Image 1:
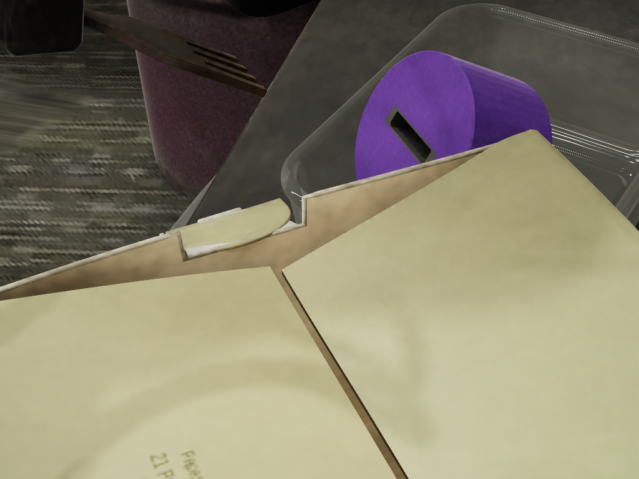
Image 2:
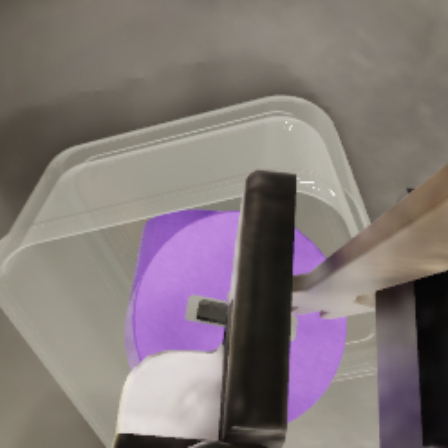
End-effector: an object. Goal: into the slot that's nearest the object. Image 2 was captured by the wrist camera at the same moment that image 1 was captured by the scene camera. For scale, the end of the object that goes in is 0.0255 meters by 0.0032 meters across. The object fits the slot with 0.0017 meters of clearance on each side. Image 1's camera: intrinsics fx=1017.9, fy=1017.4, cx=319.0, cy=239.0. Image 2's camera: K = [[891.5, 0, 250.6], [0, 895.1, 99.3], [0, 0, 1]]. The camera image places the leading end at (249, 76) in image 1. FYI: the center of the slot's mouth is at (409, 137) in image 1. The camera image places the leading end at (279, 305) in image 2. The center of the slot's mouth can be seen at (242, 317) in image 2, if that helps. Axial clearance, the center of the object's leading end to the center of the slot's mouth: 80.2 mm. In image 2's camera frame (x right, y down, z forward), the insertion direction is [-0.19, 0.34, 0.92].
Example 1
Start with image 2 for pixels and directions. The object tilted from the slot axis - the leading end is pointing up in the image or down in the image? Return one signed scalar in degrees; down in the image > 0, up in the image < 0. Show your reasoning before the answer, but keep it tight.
Leading end at (279, 305)
50 mm back along its center line: (317, 289)
If it were straight, that would be at (341, 270)
The difference has a component of 19.7 px down in the image
At about 5.74 px/mm, that's 19.7 / 5.74 = 3.4 mm
Its back end leans asin(3.4 / 50) = 4° that way, so its leading end points up in the image
So: -4

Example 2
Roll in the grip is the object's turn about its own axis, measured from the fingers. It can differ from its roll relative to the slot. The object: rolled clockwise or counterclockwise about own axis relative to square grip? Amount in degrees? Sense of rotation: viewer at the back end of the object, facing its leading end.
Clockwise, 1 degree

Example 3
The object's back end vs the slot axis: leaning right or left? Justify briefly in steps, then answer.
Leading end at (279, 305)
50 mm back along its center line: (317, 289)
If it were straight, that would be at (341, 270)
The difference has a component of 23.9 px left
At about 5.48 px/mm, that's 23.9 / 5.48 = 4.4 mm
Its back end leans asin(4.4 / 50) = 5° that way, so its leading end points right
So: Left

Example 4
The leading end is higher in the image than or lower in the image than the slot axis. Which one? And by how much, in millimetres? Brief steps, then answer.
Leading end at (279, 305), slot at (242, 317)
Gap along the axis ≈ 80.2 mm
Pushed straight in, it lands at (223, 338)
Its miss has a component of 21.4 px down in the image
Scale that way ≈ 3.28 px/mm
Offset = 21.4 / 3.28 = 6.5 mm
So: Lower, 6.5 mm

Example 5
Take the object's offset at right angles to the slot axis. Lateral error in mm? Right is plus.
-5.8 mm

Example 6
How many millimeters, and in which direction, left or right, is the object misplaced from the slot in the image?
5.8 mm, left

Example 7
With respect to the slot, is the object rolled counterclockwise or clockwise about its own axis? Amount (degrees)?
Counterclockwise, 3 degrees

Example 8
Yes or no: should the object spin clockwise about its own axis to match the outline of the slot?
Yes
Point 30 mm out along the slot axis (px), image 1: (349, 120)
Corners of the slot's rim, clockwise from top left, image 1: (397, 110), (431, 150), (422, 164), (389, 124)
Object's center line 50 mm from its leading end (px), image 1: (122, 31)
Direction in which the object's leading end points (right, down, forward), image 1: [0.72, 0.17, 0.67]
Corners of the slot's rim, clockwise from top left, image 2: (199, 298), (287, 316), (284, 336), (195, 319)
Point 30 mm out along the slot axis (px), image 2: (260, 305)
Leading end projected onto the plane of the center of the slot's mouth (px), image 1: (424, 127)

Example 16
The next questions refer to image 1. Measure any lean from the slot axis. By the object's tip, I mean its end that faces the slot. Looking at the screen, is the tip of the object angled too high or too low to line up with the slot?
Too low

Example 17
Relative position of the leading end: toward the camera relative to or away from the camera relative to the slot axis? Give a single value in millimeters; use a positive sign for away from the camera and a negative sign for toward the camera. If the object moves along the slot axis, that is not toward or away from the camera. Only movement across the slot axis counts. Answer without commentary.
-7.1

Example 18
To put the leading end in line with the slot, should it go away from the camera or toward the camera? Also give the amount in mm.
Away, 7.1 mm
